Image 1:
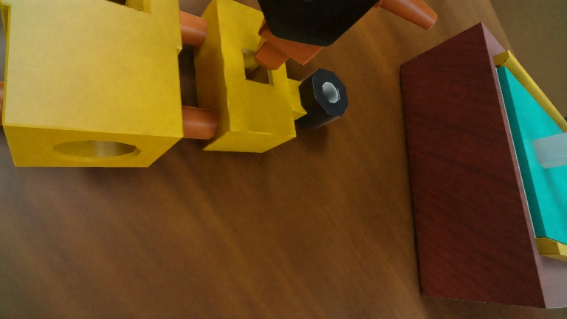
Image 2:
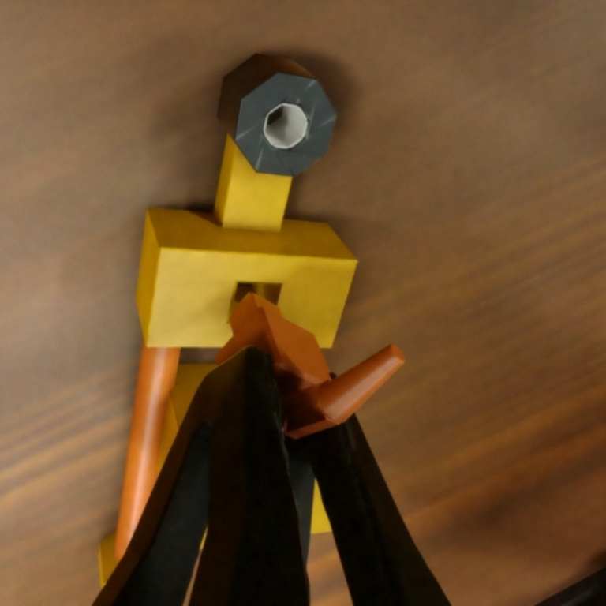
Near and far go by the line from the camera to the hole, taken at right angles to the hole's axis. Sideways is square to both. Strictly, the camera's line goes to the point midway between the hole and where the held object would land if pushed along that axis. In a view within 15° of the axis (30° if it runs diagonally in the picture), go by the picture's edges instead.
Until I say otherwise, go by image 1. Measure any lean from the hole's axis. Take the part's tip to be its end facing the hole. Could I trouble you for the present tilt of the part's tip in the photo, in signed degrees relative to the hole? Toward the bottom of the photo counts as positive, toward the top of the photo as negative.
+5°
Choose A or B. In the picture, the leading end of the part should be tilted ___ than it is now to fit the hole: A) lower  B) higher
B
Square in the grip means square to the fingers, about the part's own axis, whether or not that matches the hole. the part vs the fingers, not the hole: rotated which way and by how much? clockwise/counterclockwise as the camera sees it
clockwise, 6°
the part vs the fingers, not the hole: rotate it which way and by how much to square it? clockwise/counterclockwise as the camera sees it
counterclockwise, 6°
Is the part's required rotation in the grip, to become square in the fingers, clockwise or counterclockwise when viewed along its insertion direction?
Counterclockwise
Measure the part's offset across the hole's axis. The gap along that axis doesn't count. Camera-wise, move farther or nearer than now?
Nearer
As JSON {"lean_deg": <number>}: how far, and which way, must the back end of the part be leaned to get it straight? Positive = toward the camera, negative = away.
{"lean_deg": -2}
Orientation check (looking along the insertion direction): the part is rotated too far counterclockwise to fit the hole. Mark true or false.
False
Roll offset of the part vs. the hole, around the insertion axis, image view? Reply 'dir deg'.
cw 26
